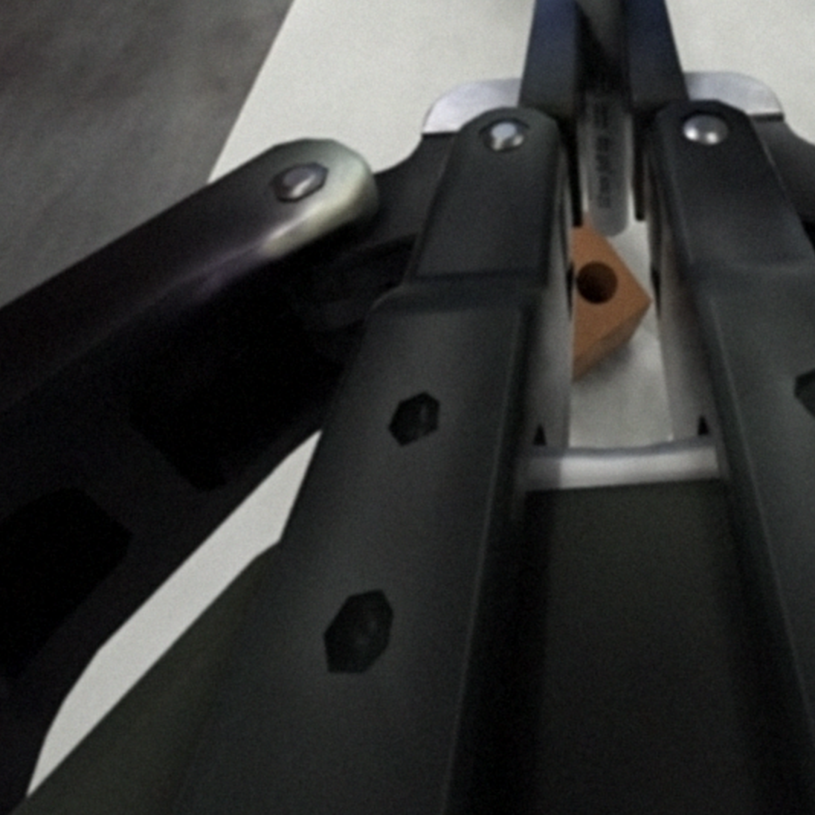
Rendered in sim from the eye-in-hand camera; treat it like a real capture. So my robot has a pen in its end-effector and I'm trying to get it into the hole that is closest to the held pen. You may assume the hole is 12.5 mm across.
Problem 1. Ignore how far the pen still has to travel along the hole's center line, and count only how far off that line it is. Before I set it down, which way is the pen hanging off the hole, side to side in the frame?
Left
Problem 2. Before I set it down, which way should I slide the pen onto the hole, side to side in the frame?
Right
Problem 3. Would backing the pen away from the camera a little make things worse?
Yes
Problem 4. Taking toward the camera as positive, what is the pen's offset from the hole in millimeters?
-3 mm
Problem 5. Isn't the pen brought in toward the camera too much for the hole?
No
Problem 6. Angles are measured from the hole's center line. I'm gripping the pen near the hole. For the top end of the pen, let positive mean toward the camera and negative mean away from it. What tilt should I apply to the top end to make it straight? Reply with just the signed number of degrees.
-4
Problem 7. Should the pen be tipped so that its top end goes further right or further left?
right
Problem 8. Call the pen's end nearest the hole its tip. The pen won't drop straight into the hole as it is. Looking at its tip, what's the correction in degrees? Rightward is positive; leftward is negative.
-10°
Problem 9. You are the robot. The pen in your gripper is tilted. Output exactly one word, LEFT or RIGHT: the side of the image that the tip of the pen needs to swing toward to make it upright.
LEFT
